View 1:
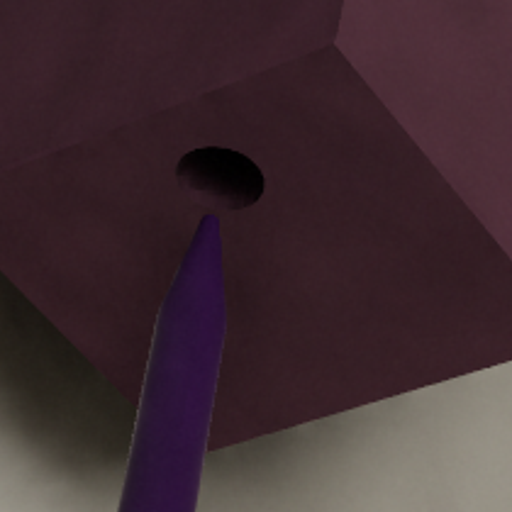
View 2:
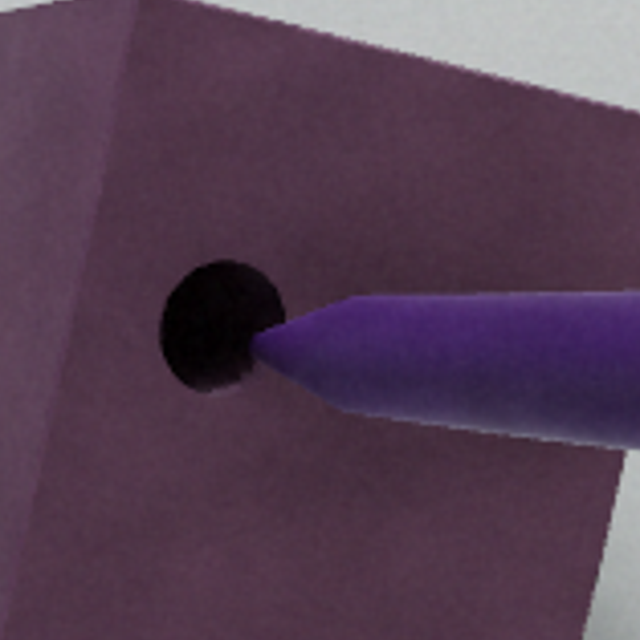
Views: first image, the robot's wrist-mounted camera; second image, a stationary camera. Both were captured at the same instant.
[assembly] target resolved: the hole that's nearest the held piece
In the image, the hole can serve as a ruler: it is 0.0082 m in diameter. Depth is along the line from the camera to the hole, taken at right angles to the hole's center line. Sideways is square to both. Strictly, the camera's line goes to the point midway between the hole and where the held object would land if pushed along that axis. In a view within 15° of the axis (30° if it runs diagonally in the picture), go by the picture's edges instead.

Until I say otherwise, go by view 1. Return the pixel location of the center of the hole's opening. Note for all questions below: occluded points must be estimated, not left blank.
(219, 179)
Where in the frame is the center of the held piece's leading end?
(210, 219)
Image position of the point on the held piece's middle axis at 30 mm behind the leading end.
(163, 472)
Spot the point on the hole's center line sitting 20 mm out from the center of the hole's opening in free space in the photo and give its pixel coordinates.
(180, 350)
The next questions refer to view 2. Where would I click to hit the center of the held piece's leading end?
(260, 346)
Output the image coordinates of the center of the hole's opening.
(223, 328)
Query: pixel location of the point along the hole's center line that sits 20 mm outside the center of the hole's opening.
(391, 378)
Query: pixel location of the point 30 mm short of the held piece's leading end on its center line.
(549, 366)
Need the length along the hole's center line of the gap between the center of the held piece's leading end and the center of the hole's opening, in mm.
4.4 mm
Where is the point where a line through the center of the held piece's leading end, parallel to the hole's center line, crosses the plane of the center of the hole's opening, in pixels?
(229, 337)
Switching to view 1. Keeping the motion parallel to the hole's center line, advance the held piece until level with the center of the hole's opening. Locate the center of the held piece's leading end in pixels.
(218, 183)
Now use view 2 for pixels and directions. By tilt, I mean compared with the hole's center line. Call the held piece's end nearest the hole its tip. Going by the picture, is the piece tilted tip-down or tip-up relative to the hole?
tip-down
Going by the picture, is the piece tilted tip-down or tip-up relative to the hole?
tip-down
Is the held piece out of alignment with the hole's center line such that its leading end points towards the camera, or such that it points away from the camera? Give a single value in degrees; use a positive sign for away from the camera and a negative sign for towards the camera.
4
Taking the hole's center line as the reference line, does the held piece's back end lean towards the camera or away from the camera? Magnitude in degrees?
towards, 4°
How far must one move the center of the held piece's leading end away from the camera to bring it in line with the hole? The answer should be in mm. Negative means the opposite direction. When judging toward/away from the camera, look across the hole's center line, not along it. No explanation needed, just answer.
-0.5
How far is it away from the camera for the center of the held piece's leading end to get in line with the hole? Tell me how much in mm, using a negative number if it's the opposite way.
-0.5
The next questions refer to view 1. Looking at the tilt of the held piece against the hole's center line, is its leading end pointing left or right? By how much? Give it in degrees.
left, 2°
